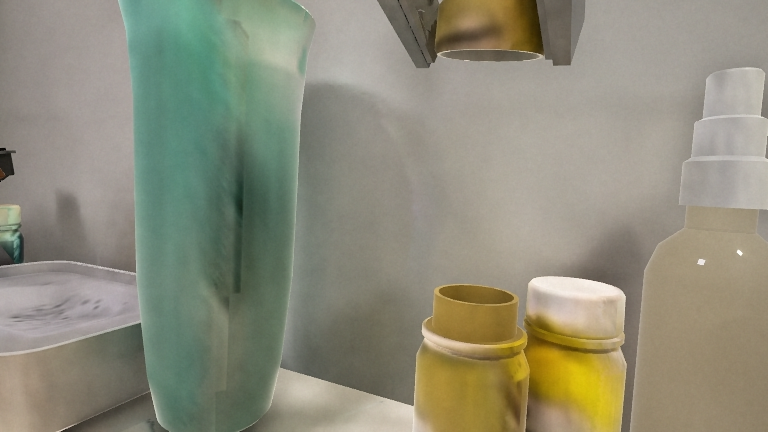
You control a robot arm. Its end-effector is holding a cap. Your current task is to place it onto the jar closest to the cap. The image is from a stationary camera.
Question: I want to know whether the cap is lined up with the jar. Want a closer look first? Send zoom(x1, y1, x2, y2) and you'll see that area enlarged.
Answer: zoom(310, 0, 730, 420)
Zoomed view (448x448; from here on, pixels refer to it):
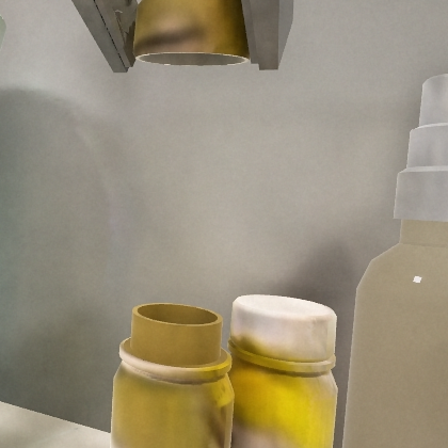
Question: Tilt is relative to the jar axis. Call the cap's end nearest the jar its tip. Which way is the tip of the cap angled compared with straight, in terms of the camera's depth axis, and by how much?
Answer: Away from the camera, 10°
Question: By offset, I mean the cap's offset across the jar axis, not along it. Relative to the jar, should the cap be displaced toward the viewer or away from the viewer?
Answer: Away from the viewer
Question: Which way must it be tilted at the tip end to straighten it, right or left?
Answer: right
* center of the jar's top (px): [176, 313]
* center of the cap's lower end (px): [190, 59]
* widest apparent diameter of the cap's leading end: 119 px
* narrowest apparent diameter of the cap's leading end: 14 px
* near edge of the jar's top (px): [176, 325]
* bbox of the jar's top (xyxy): [132, 303, 223, 326]
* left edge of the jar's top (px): [132, 309]
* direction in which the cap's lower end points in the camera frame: [-0.04, 0.97, 0.25]
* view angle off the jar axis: 76°
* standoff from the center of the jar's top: 71.9 mm
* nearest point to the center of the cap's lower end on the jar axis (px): [192, 65]
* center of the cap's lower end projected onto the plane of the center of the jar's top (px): [174, 318]
